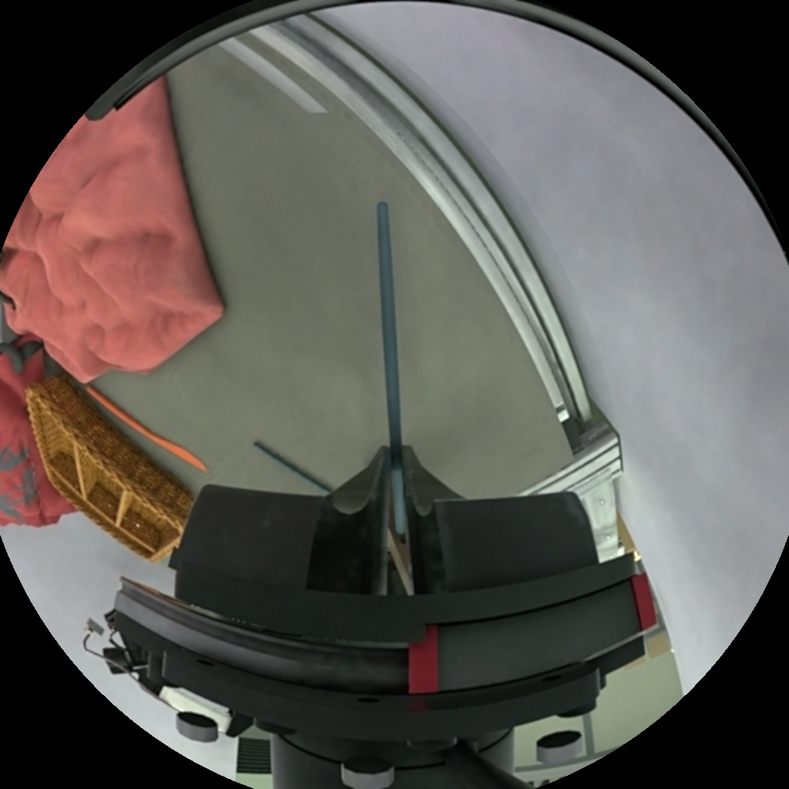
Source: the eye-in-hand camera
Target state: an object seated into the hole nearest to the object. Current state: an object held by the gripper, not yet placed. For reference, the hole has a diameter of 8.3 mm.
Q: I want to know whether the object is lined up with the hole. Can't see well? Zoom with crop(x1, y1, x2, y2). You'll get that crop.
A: crop(340, 480, 440, 580)
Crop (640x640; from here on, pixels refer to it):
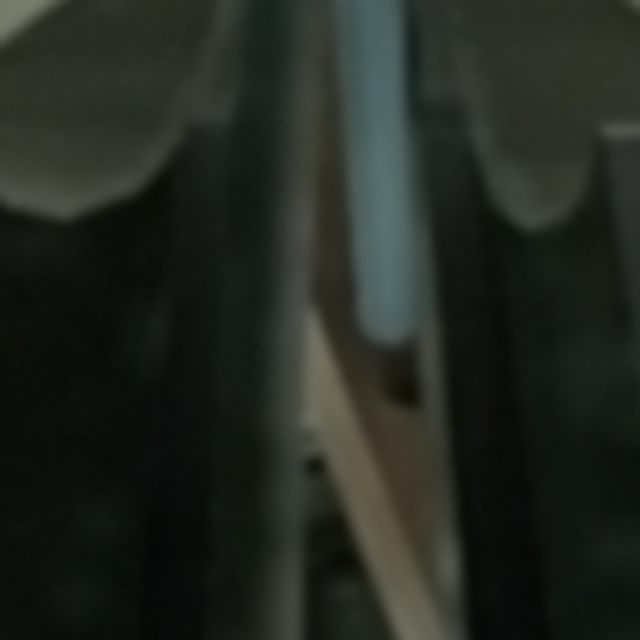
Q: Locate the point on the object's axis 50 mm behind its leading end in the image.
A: (376, 71)
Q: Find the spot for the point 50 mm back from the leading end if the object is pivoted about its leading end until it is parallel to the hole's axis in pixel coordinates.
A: (376, 68)
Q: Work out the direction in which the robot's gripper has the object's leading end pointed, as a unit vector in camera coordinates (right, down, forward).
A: [0.04, 0.82, 0.58]
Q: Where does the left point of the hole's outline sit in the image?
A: (375, 379)
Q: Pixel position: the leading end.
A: (390, 320)
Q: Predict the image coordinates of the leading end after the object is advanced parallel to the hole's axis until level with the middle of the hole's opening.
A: (391, 332)
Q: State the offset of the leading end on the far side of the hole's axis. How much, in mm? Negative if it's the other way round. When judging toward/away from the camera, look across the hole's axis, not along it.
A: 6.1
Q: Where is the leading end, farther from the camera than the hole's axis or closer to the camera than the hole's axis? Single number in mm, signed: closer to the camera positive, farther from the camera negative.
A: -6.1
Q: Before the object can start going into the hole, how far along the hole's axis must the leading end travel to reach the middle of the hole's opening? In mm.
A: 2.9 mm
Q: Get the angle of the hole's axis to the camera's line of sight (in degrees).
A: 26 degrees
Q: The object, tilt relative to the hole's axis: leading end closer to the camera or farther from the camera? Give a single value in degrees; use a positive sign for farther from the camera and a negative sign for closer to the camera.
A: 0
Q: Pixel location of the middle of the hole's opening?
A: (412, 377)
